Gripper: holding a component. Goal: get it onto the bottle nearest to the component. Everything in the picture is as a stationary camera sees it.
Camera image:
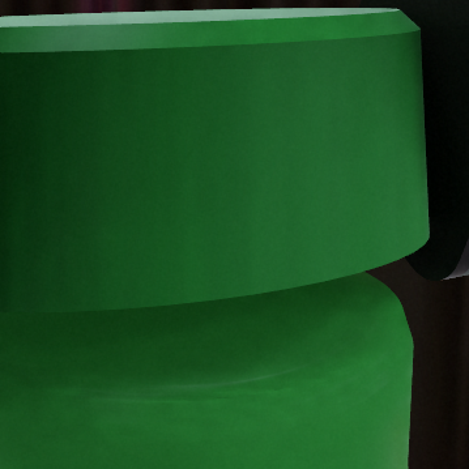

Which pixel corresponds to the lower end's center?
(161, 248)
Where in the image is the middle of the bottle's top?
(184, 311)
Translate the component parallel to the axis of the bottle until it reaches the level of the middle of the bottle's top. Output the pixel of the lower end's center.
(161, 298)
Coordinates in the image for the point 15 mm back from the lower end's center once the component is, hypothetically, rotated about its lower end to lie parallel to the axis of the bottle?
(162, 54)
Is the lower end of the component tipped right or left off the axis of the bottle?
right
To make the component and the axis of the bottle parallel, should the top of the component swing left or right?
right
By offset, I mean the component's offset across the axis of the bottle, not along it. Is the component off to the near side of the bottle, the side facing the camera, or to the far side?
far
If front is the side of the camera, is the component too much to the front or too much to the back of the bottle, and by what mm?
Too much to the back, 3 mm.
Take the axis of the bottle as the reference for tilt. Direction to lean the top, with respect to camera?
Toward the camera.
